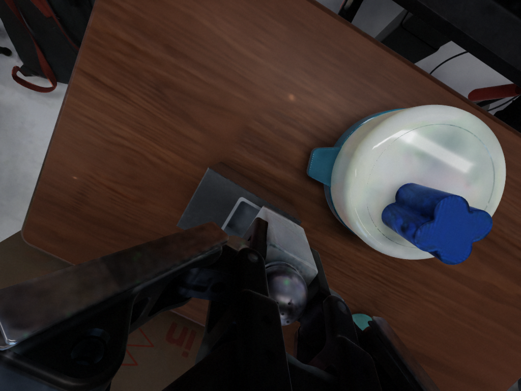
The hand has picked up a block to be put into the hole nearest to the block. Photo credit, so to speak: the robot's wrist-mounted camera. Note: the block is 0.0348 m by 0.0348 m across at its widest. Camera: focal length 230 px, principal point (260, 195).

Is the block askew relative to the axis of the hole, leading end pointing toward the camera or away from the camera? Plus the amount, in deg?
1° away
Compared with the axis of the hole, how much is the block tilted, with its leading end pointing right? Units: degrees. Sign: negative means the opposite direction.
-1
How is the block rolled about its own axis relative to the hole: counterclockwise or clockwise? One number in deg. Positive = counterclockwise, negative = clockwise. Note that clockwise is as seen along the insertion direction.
-1
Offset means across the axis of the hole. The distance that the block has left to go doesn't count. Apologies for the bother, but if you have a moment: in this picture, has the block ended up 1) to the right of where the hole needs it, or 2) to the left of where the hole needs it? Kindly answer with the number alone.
1
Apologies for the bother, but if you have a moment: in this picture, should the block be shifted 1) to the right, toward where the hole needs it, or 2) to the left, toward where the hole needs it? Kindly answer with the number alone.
2
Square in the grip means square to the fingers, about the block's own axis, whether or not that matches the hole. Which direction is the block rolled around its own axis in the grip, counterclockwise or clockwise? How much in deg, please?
1° clockwise
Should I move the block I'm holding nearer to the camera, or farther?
I should move it farther.
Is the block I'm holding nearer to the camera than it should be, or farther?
It's nearer than it should be.
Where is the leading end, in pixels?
(271, 235)
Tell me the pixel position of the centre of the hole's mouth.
(250, 231)
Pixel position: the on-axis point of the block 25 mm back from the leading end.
(273, 251)
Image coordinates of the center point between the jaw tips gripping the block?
(279, 245)
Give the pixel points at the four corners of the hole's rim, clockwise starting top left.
(241, 199), (283, 224), (258, 261), (218, 238)
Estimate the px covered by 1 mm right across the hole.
1.2
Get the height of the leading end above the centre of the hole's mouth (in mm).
17.5
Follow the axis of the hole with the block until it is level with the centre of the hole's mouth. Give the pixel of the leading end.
(270, 226)
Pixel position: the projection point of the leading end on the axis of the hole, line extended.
(248, 240)
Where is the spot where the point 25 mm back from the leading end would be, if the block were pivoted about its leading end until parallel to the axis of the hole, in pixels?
(272, 251)
